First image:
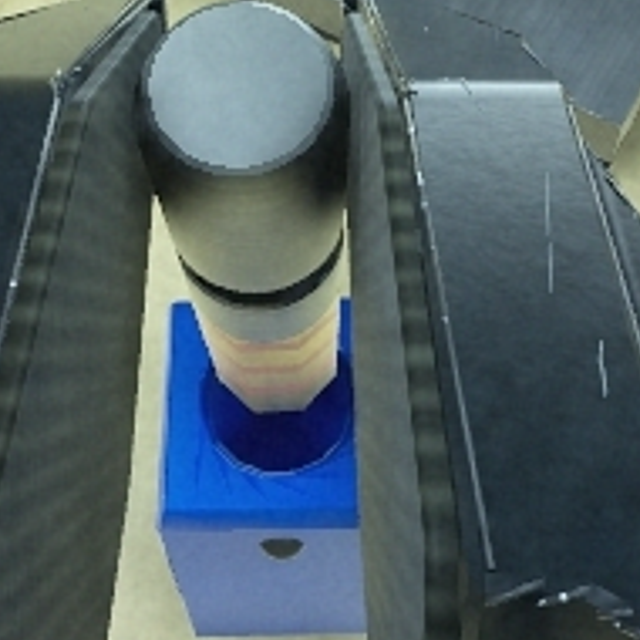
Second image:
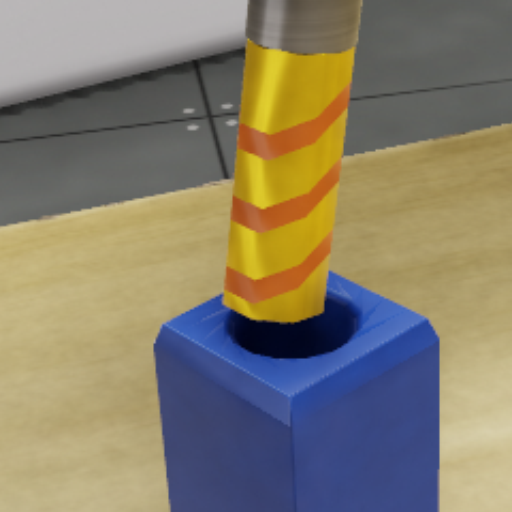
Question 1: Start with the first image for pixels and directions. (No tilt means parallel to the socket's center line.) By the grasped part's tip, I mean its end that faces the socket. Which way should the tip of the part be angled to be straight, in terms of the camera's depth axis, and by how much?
Toward the camera, 11°

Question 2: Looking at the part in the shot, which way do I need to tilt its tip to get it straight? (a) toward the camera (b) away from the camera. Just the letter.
a

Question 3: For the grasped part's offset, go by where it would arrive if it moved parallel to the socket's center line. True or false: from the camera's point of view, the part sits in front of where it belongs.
False

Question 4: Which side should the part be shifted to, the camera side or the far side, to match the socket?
The camera side, 3.1 mm.
